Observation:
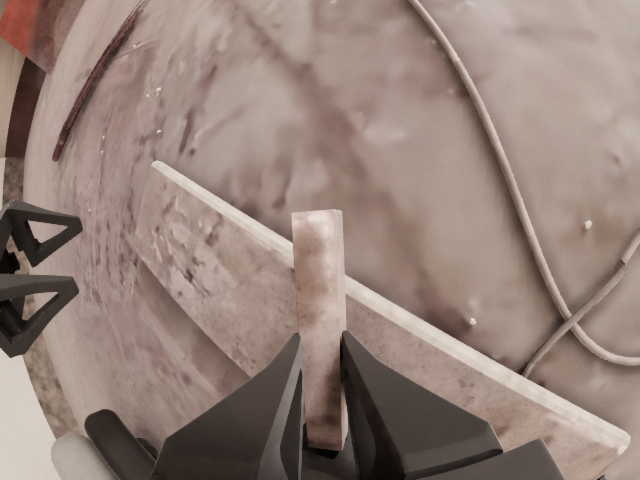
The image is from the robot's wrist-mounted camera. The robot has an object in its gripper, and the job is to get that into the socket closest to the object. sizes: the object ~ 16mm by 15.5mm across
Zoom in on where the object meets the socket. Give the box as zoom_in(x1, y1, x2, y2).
zoom_in(240, 310, 410, 480)
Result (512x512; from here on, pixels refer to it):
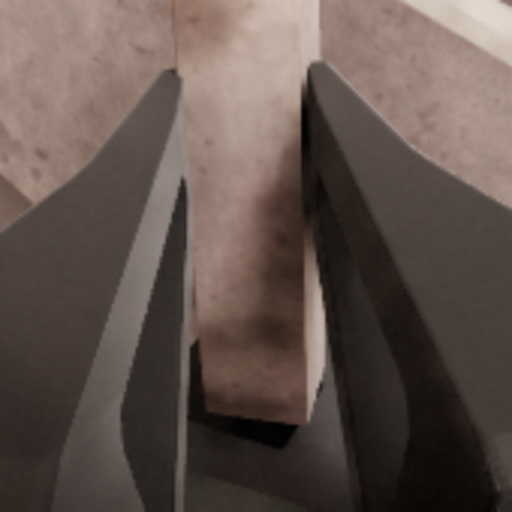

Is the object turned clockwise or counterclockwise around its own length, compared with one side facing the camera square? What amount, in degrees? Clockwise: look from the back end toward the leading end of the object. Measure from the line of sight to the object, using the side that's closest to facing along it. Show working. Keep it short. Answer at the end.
Across its leading end, its midline runs from [218, 383] to [316, 394]
Square to the camera, that would run from [217, 391] to [317, 386]
So it's rolled about 15° clockwise
So: clockwise, 15°

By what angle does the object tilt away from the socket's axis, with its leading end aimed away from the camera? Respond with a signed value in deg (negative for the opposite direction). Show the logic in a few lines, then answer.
If it were straight, the object would be seen about 46° from end-on
It's seen about 46° from end-on
Its back end leans 46 - 46 = 0°
So: 0

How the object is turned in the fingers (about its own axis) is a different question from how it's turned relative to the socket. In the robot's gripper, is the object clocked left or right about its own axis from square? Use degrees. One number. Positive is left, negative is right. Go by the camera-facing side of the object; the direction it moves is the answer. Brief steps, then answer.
Across its leading end, its midline runs from [218, 383] to [316, 394]
Square in the fingers, that would run from [217, 391] to [317, 386]
So it's rolled about 15° left
So: 15

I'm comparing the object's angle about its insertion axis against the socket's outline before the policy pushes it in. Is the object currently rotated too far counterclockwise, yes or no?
Yes.

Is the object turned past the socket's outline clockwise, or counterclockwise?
counterclockwise

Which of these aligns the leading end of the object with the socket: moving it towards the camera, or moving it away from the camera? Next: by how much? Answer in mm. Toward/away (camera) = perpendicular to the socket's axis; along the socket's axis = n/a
towards, 1.1 mm

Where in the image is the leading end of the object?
[267, 389]

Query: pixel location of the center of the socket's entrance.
[254, 402]

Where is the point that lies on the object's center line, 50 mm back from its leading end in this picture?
[254, 125]

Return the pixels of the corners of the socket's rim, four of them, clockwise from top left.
[230, 358], [325, 384], [282, 450], [180, 417]

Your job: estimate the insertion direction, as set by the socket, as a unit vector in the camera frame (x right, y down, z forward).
[0.02, 1.00, 0.06]

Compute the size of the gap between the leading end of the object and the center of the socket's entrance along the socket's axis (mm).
1.9 mm

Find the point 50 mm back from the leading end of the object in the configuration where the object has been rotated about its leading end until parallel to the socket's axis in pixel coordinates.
[263, 126]

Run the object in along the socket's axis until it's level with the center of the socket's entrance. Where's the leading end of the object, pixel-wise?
[267, 397]
